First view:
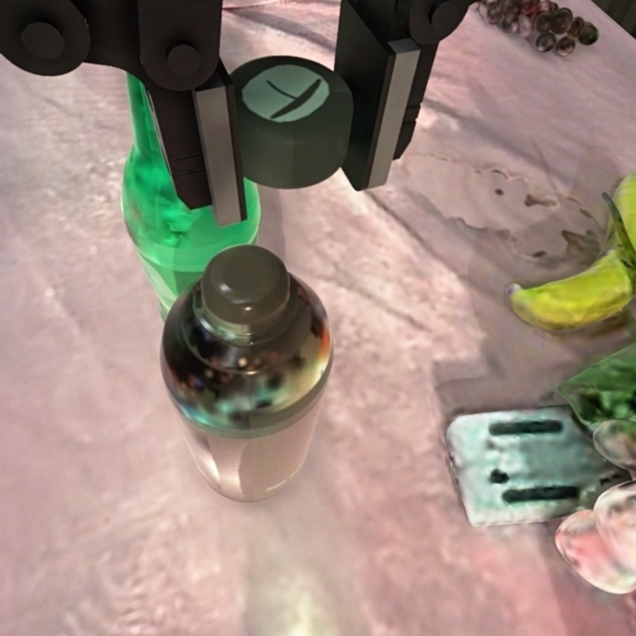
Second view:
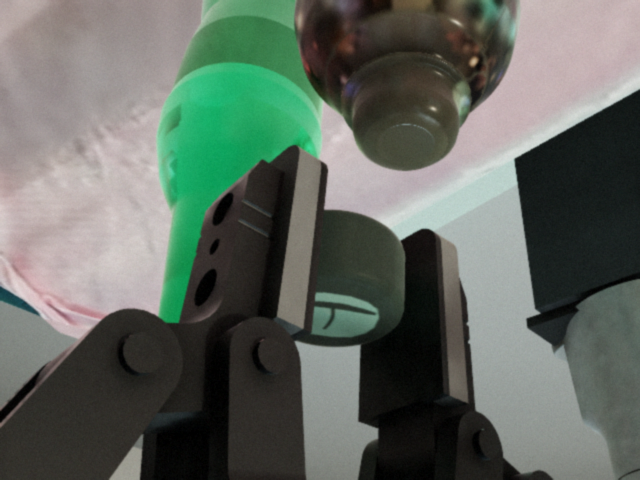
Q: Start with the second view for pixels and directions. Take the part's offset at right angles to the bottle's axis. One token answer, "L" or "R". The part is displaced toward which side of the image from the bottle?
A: L
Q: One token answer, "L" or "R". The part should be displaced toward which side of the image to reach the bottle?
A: R
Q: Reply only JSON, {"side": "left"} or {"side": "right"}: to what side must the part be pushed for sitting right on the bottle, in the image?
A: {"side": "right"}
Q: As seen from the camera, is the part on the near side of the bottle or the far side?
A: near
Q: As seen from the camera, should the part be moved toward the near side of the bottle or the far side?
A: far
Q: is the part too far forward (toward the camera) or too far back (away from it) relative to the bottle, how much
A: too far forward, 4.7 mm
